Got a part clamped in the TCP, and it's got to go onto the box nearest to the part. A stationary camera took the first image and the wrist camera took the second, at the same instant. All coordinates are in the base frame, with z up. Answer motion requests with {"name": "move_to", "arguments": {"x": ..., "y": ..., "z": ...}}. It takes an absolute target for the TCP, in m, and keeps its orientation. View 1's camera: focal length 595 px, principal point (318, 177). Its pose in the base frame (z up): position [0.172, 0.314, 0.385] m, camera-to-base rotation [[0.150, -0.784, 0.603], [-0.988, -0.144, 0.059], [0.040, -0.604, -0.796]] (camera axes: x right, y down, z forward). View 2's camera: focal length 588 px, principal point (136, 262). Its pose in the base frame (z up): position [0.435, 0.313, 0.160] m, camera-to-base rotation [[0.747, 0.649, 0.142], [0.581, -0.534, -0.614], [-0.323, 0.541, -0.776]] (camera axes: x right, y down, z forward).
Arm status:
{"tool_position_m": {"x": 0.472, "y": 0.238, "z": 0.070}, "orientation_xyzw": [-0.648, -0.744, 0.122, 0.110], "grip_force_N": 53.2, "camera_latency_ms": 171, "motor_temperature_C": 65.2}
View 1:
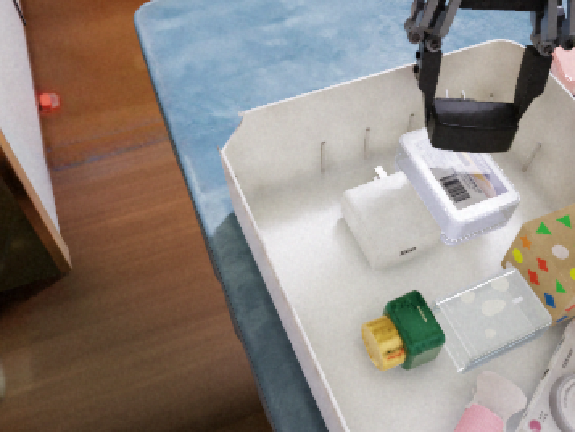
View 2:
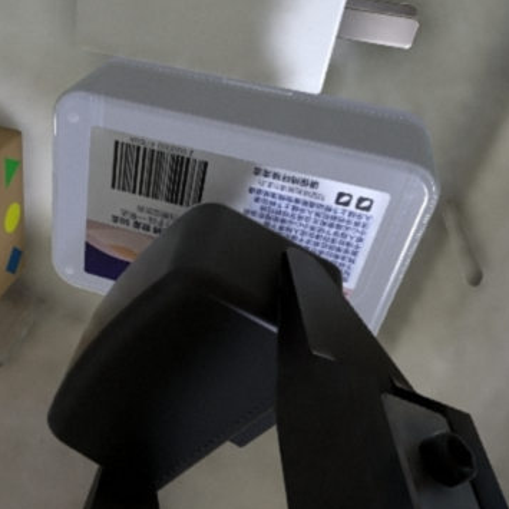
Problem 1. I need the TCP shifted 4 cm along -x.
{"name": "move_to", "arguments": {"x": 0.432, "y": 0.238, "z": 0.070}}
